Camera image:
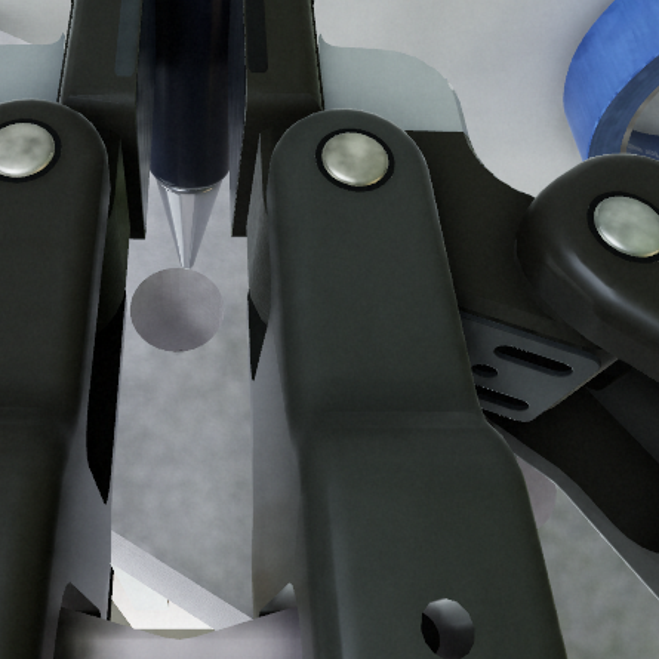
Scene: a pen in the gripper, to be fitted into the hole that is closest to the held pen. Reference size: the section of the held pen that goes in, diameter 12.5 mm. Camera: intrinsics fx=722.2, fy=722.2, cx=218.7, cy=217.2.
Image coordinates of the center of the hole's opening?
(177, 308)

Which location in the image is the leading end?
(187, 266)

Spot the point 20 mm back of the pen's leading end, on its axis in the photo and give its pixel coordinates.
(189, 166)

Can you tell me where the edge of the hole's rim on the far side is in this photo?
(176, 267)

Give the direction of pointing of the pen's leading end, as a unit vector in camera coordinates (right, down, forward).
[-0.04, 0.77, 0.63]

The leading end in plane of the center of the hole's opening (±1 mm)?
No

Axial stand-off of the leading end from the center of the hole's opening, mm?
23 mm

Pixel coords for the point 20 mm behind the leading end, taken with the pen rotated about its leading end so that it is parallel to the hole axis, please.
(186, 193)

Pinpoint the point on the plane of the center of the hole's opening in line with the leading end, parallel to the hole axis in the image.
(187, 328)

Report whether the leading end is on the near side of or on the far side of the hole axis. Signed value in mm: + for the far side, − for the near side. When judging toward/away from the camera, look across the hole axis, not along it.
-4

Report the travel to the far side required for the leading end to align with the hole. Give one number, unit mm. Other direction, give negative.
4

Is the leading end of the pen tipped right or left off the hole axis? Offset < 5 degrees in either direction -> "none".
none

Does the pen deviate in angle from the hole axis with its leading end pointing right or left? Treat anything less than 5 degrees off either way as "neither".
neither

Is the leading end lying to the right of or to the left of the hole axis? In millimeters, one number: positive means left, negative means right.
-2

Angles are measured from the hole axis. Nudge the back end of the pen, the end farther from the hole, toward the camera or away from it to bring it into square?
Toward the camera

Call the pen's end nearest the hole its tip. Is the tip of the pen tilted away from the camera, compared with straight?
No

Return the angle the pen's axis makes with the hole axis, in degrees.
16
